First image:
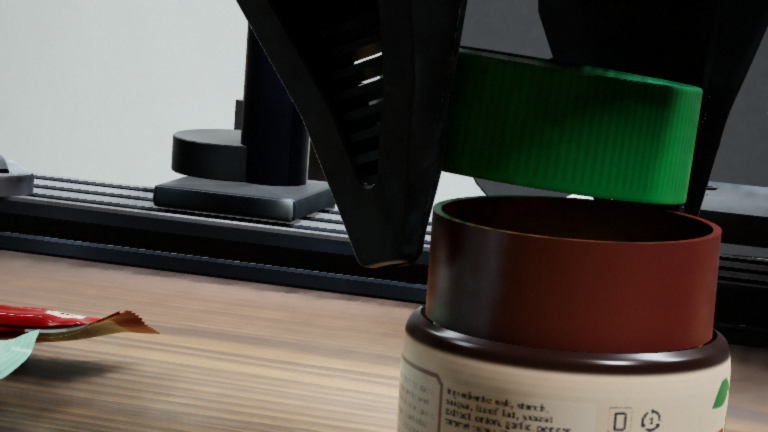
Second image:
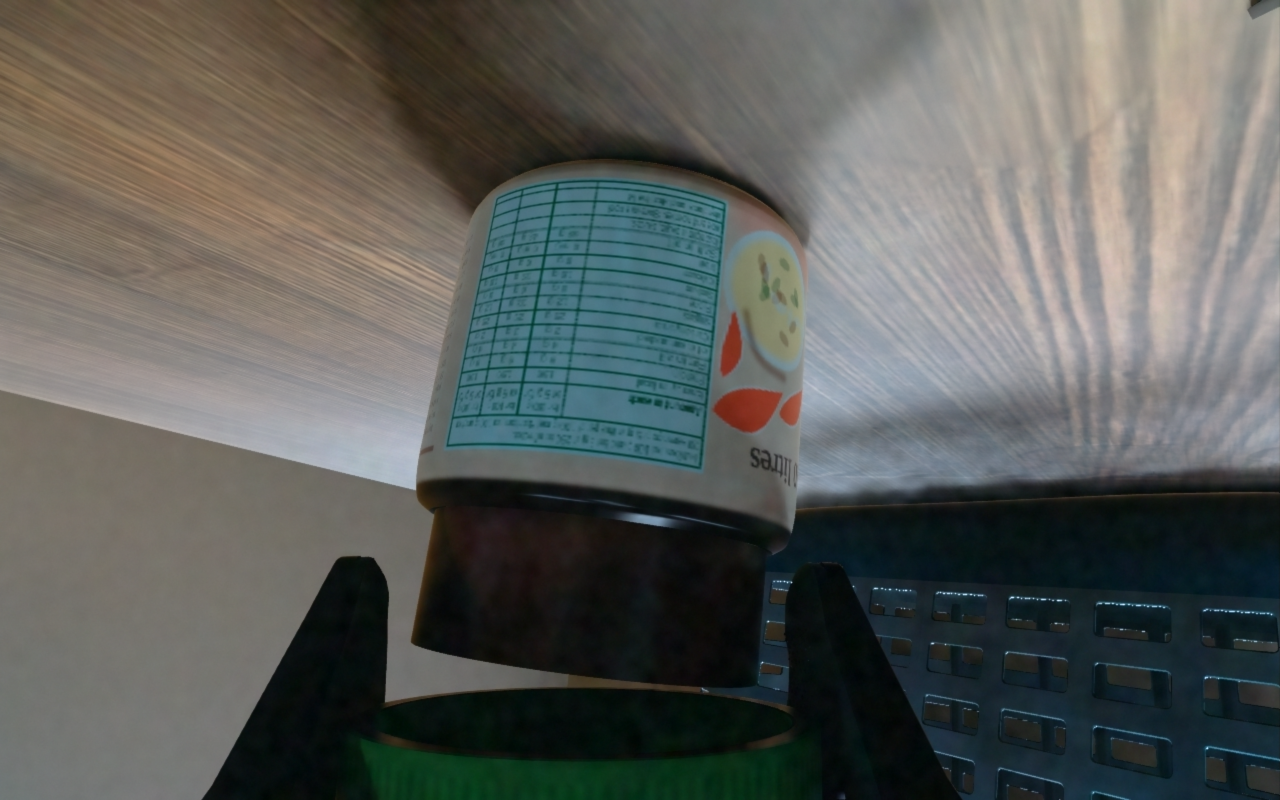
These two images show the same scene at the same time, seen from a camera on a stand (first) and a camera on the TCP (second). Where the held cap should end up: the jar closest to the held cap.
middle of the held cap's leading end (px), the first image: [525, 175]
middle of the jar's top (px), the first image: [576, 218]
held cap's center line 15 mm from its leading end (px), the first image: [537, 104]
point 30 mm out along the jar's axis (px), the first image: [588, 71]
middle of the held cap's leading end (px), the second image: [585, 712]
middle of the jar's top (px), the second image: [584, 660]
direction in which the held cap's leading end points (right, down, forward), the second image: [0.01, -0.97, 0.24]
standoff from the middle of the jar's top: 5.9 mm
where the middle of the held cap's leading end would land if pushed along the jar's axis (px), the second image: [591, 670]
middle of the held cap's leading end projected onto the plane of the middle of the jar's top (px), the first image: [523, 203]

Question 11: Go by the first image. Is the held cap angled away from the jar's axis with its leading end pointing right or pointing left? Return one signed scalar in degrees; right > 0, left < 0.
-5

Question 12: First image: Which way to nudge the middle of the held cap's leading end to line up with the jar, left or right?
right

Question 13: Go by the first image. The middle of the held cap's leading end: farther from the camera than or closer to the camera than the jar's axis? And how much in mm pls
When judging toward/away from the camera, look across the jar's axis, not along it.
15.2 mm farther

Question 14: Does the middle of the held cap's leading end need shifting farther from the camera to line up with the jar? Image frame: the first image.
no

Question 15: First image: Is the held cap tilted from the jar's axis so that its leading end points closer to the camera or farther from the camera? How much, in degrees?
4° closer

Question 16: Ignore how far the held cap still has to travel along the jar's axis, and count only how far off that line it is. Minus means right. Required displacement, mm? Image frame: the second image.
1.2 mm

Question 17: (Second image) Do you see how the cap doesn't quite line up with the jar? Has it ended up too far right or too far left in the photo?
It's ended up too far right.
